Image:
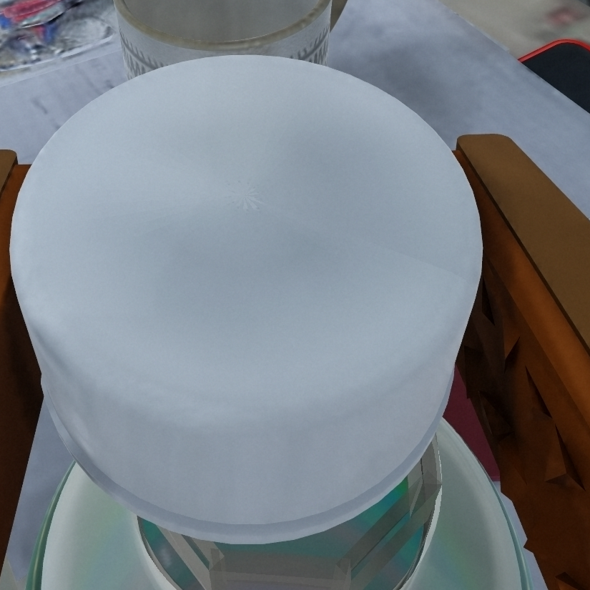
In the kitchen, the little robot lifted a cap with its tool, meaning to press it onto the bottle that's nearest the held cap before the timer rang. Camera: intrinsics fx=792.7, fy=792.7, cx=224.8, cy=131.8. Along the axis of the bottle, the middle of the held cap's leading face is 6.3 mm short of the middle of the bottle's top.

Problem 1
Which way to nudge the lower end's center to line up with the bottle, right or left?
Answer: Right

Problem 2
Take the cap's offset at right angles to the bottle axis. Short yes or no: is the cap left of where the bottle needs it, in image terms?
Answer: Yes
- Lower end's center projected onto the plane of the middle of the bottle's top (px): (245, 372)
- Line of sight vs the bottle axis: 26°

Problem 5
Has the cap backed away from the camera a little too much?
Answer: Yes

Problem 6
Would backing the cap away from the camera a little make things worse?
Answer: Yes
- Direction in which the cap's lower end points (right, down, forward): [0.02, 0.70, 0.71]
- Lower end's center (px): (244, 331)

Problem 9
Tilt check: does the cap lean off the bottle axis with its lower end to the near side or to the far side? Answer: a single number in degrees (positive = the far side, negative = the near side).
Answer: 0
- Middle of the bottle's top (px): (282, 411)
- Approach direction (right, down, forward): [0.03, 0.71, 0.71]
